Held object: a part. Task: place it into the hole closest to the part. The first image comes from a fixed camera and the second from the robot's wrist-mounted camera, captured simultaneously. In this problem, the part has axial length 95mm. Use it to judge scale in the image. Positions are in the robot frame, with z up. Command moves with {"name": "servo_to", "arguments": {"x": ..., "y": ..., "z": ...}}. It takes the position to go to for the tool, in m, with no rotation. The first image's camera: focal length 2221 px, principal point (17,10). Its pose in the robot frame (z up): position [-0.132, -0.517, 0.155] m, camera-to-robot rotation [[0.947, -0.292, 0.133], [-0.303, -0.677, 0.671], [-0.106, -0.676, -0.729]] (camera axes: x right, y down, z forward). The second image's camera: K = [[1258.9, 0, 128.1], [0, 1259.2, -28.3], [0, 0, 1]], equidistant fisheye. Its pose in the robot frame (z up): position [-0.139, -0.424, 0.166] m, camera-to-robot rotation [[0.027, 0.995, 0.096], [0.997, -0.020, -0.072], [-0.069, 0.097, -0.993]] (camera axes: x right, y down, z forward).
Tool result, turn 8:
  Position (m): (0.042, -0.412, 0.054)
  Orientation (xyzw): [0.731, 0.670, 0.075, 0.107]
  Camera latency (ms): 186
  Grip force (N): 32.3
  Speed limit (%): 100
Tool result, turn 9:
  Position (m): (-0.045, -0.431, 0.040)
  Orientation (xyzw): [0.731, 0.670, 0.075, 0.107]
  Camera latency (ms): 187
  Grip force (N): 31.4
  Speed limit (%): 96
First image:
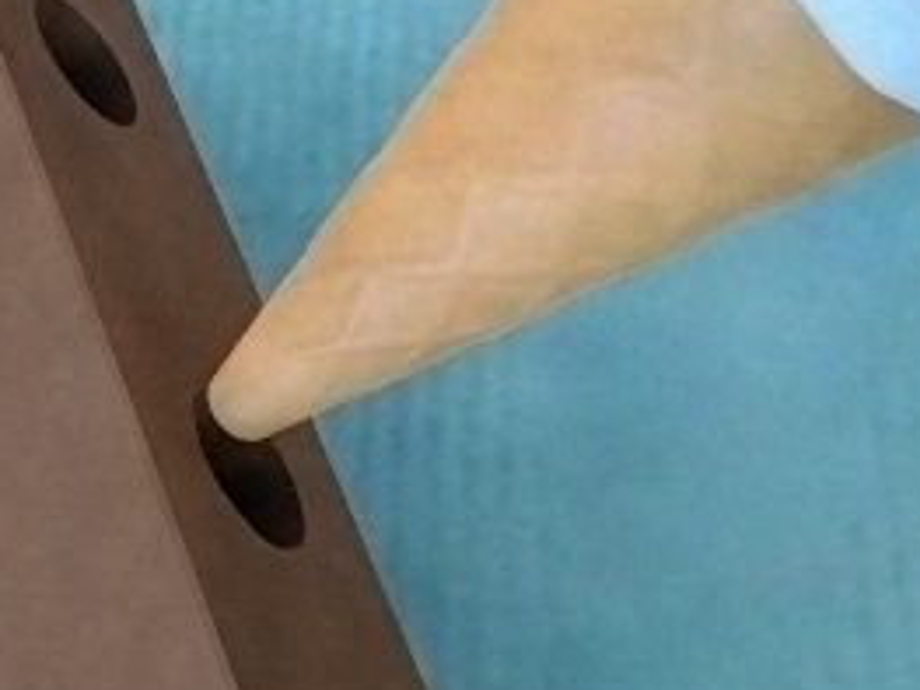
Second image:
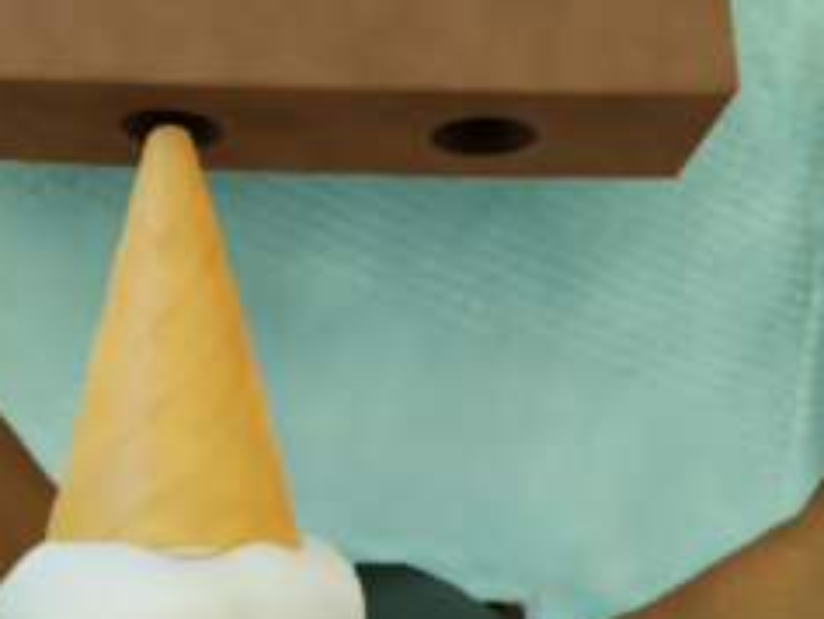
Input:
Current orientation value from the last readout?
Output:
[0.731, 0.670, 0.075, 0.107]
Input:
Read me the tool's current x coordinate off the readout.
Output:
-0.045 m
